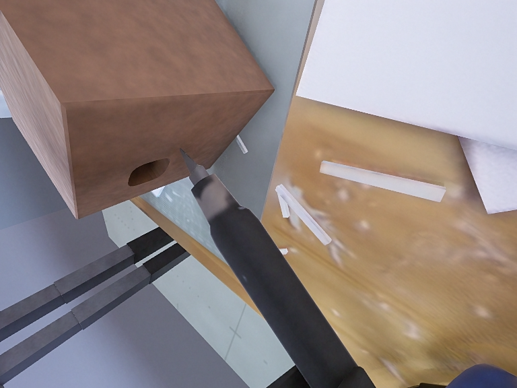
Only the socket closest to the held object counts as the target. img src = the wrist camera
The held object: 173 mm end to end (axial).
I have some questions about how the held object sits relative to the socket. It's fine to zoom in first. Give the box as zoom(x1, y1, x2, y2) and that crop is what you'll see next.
zoom(70, 30, 310, 270)
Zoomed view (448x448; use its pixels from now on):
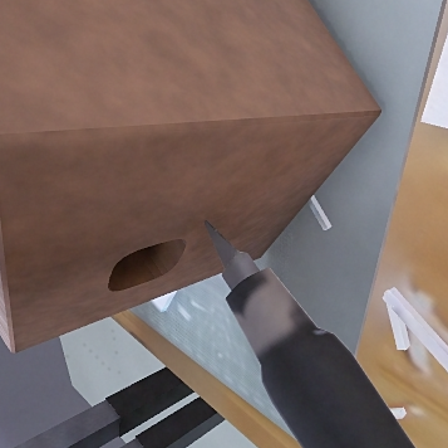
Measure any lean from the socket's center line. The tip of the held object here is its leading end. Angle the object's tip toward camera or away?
away
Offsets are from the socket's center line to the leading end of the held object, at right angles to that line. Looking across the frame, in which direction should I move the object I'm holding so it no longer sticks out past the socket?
To the left.
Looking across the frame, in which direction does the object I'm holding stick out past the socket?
To the right.
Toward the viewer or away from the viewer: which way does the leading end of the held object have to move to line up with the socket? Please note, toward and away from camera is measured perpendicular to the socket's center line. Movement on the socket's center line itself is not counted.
Away
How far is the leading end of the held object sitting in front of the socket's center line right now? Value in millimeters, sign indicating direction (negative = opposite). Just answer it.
10.2
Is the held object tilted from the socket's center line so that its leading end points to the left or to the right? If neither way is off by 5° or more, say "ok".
ok
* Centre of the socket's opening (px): (148, 265)
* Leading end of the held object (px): (205, 221)
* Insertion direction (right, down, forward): [-0.55, -0.83, 0.02]
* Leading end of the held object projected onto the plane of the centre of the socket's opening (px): (202, 217)
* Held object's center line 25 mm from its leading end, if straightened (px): (269, 319)
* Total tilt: 2°
